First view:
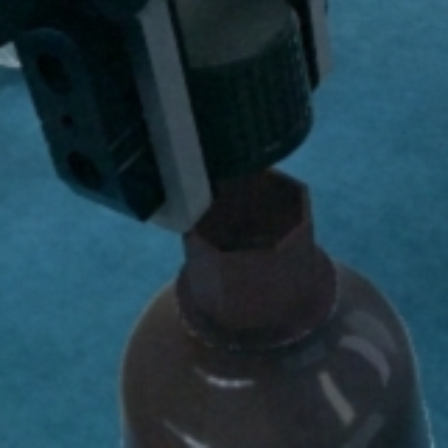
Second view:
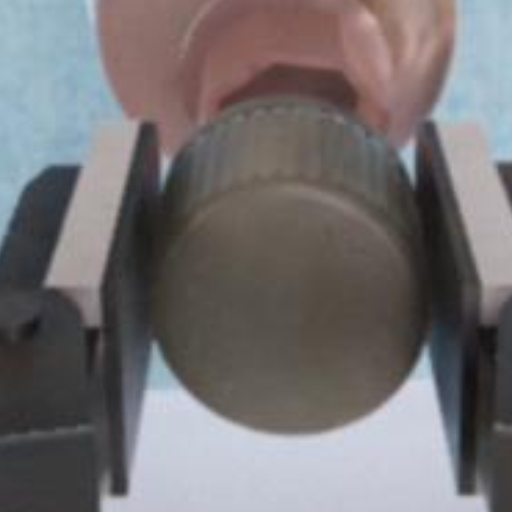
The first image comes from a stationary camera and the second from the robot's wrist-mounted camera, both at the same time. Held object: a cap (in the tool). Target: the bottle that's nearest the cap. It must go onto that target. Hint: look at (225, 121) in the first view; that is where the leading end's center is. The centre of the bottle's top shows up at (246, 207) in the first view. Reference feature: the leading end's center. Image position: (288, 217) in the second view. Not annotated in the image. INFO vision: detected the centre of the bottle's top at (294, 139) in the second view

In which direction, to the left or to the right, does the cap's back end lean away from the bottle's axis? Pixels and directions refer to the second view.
left

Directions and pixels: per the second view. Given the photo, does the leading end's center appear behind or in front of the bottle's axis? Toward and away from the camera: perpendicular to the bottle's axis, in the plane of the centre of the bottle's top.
in front

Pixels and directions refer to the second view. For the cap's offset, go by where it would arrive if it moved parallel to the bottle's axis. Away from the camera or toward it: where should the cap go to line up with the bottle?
Away from it

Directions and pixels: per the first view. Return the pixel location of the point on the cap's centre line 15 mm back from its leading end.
(209, 47)

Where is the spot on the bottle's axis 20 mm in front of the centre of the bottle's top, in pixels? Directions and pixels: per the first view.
(235, 114)

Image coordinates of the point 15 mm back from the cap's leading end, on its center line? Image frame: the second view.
(289, 290)

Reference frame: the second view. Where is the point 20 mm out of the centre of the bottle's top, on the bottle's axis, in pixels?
(308, 222)

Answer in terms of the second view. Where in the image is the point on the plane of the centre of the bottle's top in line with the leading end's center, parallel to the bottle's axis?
(277, 136)

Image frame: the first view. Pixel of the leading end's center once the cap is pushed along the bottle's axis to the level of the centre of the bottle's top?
(236, 214)

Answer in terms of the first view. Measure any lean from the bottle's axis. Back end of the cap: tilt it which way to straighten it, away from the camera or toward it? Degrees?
Away from the camera, 2°

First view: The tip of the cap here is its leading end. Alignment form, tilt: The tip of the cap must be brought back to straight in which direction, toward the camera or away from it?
The tip must be brought back 2° toward the camera.

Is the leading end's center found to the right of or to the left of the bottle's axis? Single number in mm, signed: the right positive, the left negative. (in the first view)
-1.8

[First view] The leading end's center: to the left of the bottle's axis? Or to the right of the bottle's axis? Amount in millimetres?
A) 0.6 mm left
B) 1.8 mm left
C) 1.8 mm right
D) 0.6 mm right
B
